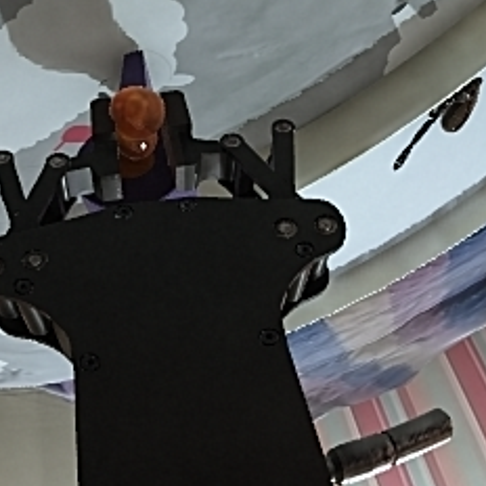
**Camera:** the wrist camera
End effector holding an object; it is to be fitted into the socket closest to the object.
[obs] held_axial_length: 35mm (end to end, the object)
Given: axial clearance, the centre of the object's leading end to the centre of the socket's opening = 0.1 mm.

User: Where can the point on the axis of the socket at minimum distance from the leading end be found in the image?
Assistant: [130, 160]
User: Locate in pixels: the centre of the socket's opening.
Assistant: [130, 160]
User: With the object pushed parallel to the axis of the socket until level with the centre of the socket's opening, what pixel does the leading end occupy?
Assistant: [135, 156]
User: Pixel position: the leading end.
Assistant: [135, 156]
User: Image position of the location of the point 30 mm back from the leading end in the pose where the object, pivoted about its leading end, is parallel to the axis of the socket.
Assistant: [117, 101]
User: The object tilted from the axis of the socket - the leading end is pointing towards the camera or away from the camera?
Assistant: away
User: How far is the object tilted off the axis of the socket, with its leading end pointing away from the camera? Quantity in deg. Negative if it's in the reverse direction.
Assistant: 8
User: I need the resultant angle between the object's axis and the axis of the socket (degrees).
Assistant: 13°
